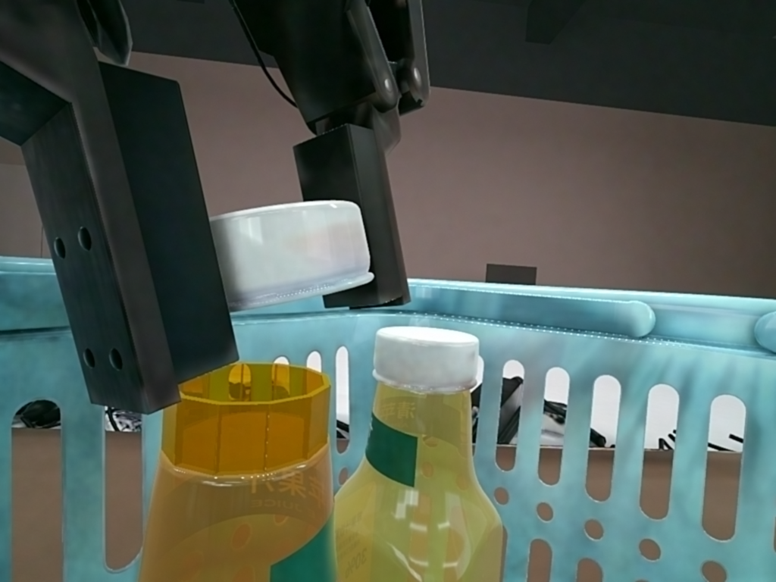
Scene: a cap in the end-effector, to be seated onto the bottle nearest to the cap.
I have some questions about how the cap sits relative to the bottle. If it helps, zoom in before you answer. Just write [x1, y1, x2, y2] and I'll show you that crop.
[80, 140, 420, 480]
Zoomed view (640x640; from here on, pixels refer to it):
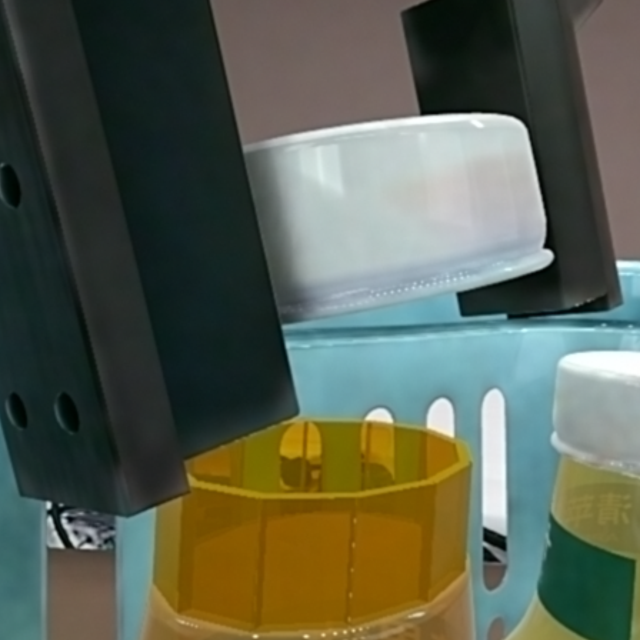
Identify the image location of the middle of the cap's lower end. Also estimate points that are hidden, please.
[391, 291]
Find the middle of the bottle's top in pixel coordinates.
[326, 451]
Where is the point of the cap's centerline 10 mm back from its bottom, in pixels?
[373, 207]
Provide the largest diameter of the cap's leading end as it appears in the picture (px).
351
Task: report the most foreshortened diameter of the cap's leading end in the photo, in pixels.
25
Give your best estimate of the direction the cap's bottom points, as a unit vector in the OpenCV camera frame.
[0.18, 0.98, 0.11]
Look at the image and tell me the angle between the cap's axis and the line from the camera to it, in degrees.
86
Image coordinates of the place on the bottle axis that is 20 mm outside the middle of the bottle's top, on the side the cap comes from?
[336, 275]
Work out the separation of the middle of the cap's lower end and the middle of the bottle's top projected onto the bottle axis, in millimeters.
18.4
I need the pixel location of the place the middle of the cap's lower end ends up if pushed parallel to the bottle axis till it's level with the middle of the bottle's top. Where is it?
[381, 446]
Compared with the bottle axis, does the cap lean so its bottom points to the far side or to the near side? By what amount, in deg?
0 degrees
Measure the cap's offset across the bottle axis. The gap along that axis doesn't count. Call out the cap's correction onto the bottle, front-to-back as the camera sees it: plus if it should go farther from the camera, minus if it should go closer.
-2.0 mm
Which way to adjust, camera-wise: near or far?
Near.
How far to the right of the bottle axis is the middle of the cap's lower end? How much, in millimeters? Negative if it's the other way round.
+6.1
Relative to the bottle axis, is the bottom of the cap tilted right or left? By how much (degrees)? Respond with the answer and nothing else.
15 degrees right
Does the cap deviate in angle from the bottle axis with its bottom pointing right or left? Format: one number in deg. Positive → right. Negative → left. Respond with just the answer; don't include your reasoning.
+15
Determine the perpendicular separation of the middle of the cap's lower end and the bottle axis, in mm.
6.4
